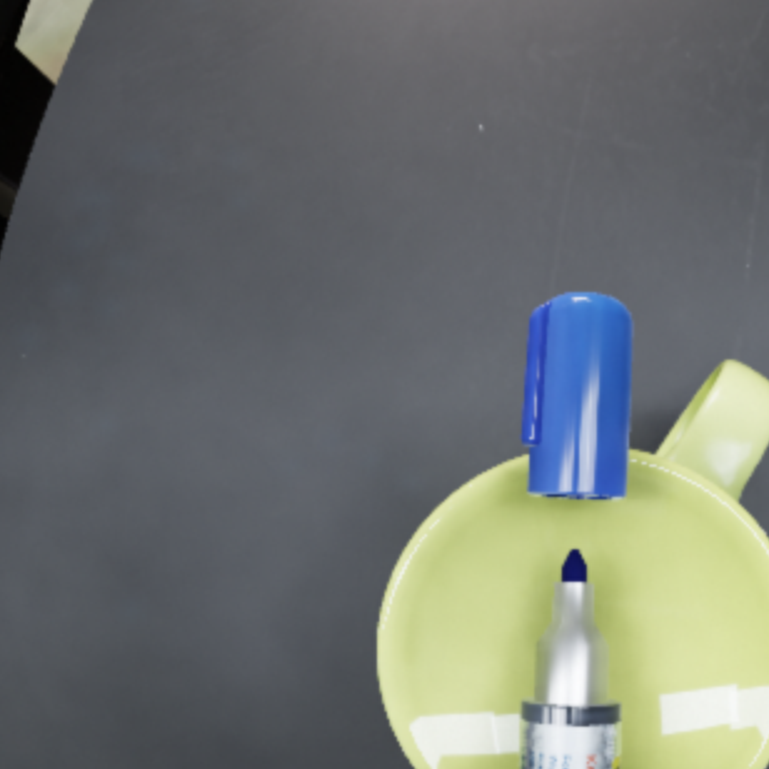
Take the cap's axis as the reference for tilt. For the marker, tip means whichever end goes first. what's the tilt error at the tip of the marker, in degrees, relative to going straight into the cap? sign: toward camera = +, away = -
-6.4°

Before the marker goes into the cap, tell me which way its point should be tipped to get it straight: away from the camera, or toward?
Toward

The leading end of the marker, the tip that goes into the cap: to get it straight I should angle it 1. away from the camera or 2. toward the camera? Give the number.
2
